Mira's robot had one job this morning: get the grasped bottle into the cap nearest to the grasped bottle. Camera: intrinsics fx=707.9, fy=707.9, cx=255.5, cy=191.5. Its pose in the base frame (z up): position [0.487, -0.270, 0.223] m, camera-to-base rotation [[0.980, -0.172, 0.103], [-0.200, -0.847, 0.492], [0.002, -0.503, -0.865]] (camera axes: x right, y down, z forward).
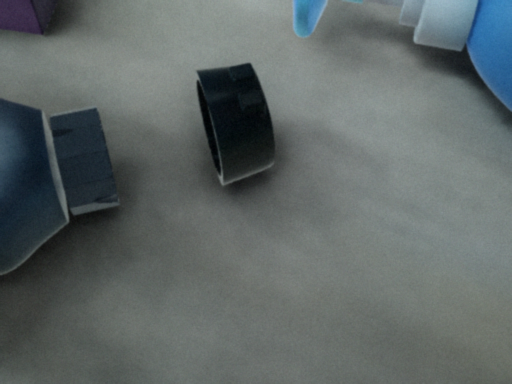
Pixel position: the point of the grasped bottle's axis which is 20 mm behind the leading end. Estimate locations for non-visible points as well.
(50, 166)
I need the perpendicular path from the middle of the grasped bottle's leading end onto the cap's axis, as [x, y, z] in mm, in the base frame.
[0.0, 0.1, 2.0]
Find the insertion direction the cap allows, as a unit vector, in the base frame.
[1.00, 0.07, 0.01]
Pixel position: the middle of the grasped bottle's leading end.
(108, 155)
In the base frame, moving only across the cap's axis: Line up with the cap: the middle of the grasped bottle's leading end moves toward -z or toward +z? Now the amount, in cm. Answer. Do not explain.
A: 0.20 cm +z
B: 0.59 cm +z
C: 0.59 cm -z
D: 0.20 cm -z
A
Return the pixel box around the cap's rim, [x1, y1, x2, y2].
[196, 79, 221, 175]
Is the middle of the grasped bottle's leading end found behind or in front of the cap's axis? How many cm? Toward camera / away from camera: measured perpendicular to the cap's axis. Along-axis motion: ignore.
Unclear from this view: probably between 0.40 cm in front and 1.30 cm behind. A closer look or another angle would help.
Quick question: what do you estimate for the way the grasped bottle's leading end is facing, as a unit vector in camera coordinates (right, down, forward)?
[0.96, -0.21, 0.18]
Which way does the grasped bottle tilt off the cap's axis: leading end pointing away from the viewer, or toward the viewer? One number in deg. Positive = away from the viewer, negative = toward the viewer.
3
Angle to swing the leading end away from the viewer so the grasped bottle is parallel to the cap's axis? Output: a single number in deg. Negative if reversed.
-3
